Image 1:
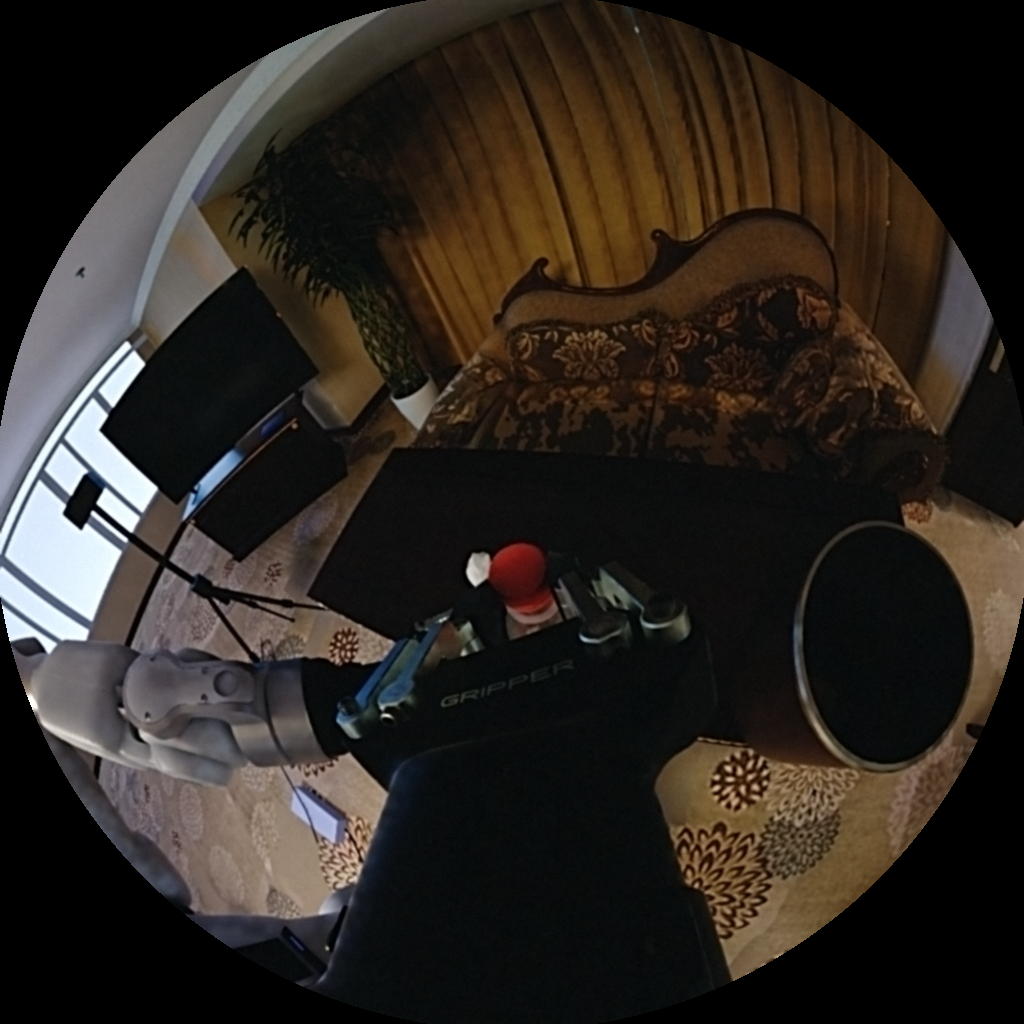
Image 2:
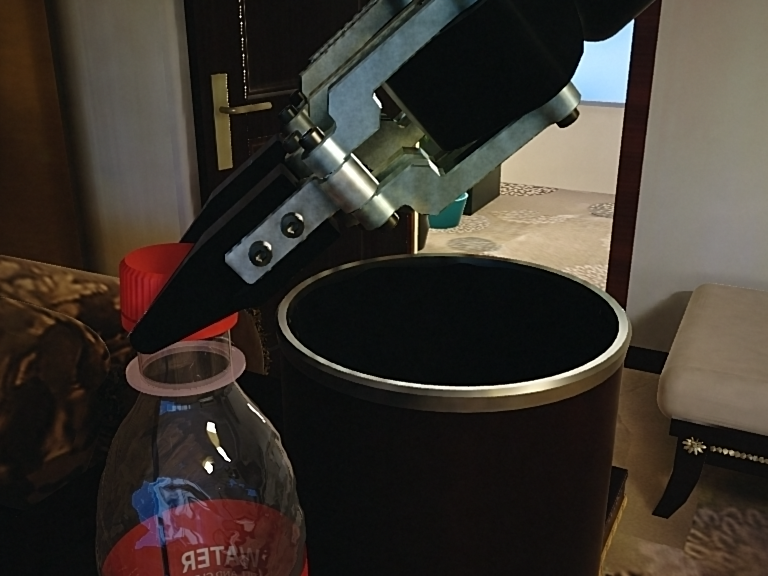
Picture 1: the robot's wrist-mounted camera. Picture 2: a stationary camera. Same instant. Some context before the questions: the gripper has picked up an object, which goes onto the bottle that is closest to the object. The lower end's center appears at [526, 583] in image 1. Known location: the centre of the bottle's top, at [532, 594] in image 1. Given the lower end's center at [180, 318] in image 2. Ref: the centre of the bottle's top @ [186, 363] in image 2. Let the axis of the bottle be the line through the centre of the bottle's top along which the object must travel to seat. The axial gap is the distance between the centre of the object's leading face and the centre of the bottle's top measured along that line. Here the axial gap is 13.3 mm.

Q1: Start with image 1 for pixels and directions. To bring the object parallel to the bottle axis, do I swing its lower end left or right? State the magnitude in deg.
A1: right, 2 degrees

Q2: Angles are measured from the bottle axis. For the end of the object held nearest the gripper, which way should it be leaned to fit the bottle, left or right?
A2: left

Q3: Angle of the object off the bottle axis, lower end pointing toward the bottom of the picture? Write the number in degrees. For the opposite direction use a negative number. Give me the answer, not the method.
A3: -3

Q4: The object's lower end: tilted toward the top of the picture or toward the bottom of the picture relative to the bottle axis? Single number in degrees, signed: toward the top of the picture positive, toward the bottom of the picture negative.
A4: 3
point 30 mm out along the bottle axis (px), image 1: [515, 570]
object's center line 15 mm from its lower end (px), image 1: [518, 572]
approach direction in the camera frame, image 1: [0.32, 0.57, 0.76]
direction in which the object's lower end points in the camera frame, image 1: [0.29, 0.53, 0.80]
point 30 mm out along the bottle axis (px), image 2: [176, 261]
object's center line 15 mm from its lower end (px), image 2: [178, 266]
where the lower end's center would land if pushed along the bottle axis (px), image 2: [185, 362]
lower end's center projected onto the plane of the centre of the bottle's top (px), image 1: [533, 593]
